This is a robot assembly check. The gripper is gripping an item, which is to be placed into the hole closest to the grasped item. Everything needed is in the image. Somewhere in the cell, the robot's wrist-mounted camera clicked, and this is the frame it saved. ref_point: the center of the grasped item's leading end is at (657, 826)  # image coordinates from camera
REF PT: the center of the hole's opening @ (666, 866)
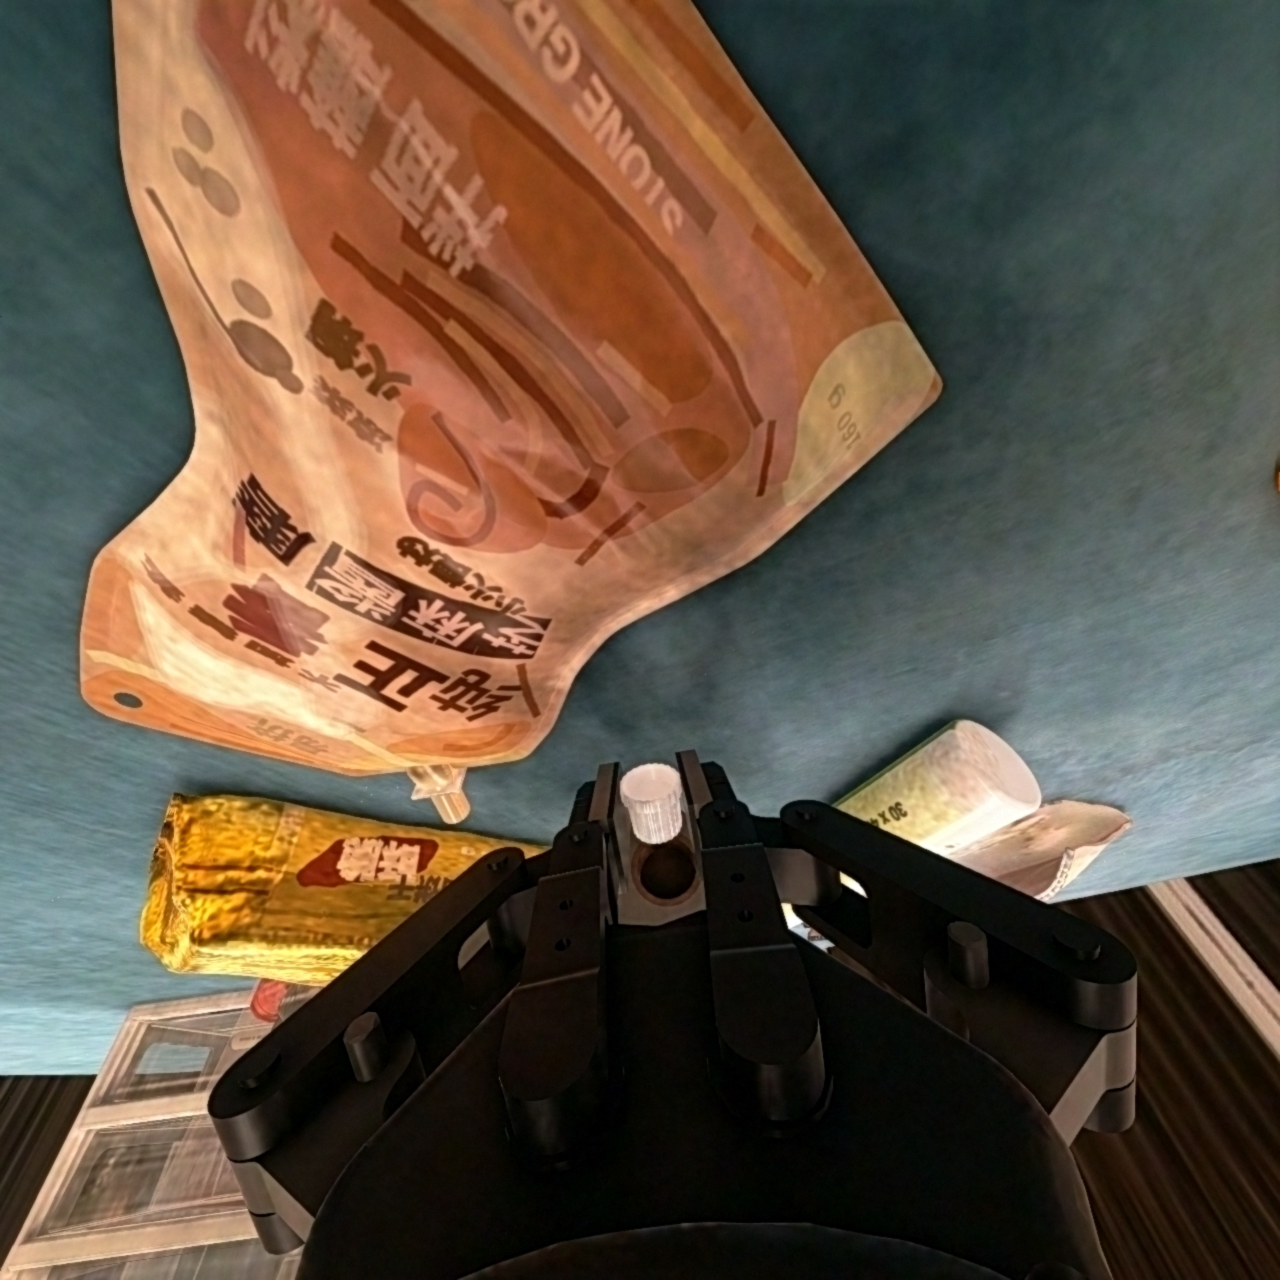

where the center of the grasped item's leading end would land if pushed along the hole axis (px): (663, 857)
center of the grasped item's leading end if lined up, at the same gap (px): (661, 836)
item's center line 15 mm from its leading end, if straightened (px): (654, 806)
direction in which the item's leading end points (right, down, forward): [0.16, 0.92, 0.35]
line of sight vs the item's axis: 48.2°
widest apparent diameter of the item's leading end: 50 px
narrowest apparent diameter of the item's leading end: 35 px
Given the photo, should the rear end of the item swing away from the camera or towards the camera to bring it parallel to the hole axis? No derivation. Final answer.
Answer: towards
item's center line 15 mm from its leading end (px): (650, 788)
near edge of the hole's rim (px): (672, 898)
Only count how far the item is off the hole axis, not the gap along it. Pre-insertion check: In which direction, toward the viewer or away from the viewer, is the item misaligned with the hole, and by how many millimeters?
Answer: Away from the viewer, 3.2 mm
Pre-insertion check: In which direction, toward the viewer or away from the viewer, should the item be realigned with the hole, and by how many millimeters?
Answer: Toward the viewer, 3.2 mm
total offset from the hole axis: 3.3 mm
